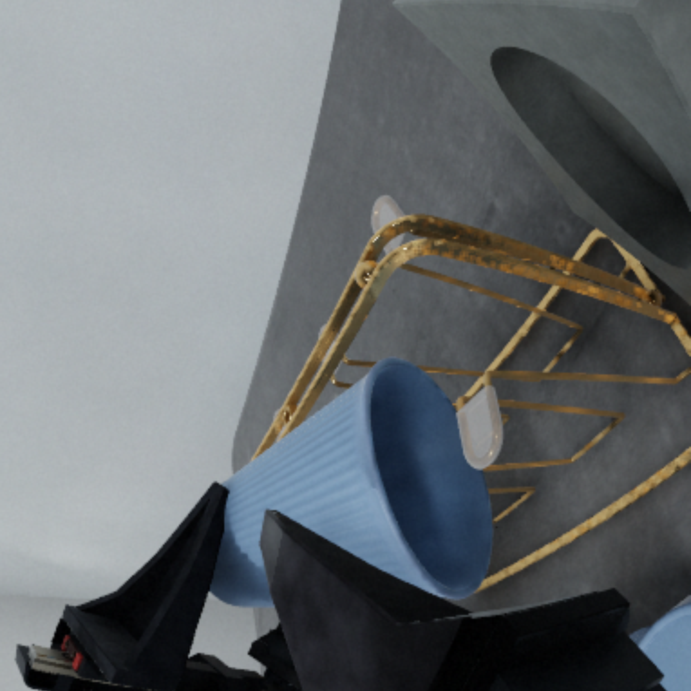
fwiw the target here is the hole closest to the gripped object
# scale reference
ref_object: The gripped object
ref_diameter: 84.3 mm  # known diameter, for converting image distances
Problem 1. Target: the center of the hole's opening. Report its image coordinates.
(595, 157)
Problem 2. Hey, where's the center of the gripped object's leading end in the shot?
(440, 471)
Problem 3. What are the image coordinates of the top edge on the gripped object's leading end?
(384, 357)
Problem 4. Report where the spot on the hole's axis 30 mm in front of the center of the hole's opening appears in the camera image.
(540, 219)
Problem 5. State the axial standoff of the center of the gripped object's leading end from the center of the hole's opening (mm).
109.8 mm
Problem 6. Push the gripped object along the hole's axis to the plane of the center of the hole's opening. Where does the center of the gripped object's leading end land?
(680, 247)
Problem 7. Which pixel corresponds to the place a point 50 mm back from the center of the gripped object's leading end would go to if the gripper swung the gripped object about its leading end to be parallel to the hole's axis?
(334, 547)
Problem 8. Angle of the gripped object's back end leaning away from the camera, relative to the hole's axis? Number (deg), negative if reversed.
11
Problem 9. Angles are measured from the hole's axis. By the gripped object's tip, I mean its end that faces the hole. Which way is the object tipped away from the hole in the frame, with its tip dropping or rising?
dropping
